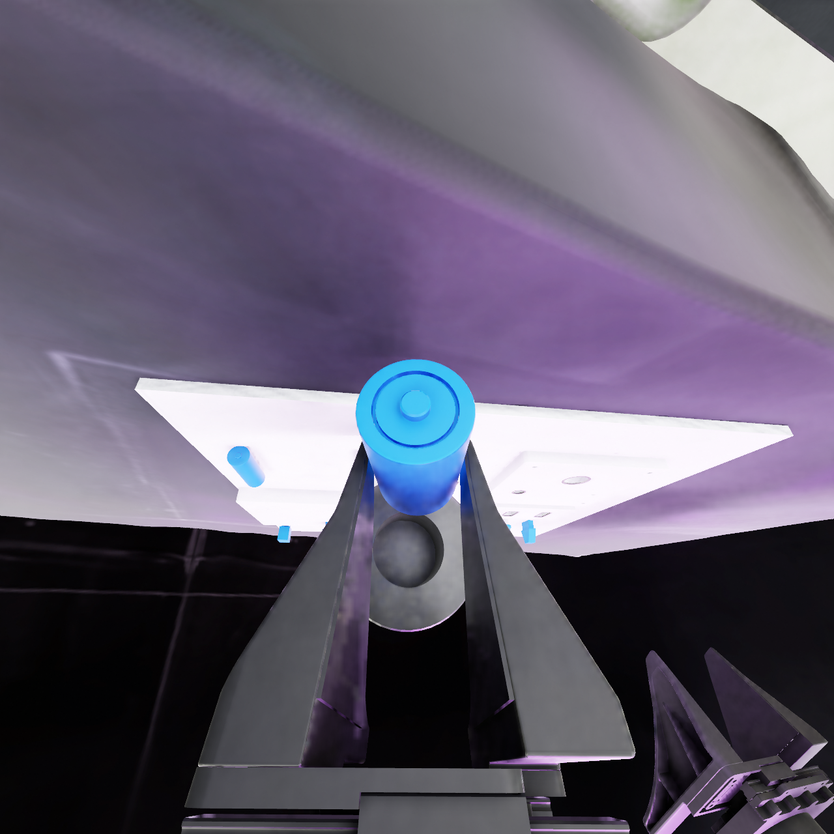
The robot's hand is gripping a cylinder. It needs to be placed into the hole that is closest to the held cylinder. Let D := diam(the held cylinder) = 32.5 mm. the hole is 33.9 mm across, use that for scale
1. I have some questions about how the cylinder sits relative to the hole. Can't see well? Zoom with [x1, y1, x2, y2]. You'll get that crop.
[250, 340, 560, 650]
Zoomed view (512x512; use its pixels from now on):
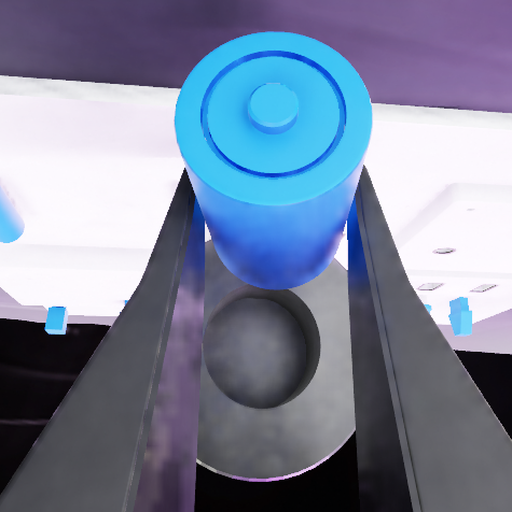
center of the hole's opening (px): (262, 342)
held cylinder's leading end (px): (276, 224)
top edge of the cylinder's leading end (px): (276, 164)
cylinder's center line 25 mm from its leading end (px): (275, 186)
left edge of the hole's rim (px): (202, 341)
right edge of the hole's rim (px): (321, 343)
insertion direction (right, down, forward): [-0.14, 0.46, 0.87]
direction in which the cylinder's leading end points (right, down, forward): [0.01, 0.47, 0.88]
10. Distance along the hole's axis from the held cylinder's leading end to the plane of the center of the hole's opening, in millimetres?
Hard to tell from nearly end-on: roughly 26 to 45 mm. A look from the side would help.
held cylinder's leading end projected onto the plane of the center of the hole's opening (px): (259, 262)
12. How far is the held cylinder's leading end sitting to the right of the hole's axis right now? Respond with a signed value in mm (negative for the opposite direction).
-1.1
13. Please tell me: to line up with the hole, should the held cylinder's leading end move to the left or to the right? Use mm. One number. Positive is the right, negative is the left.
+1.1
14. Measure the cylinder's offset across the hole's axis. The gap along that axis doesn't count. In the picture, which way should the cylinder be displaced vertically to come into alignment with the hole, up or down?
Down
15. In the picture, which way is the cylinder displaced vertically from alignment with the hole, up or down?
Up
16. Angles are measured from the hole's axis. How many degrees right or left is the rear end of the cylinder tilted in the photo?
9° left.
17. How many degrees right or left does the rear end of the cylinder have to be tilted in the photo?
9° right.
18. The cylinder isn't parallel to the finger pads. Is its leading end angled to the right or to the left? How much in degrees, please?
0 degrees
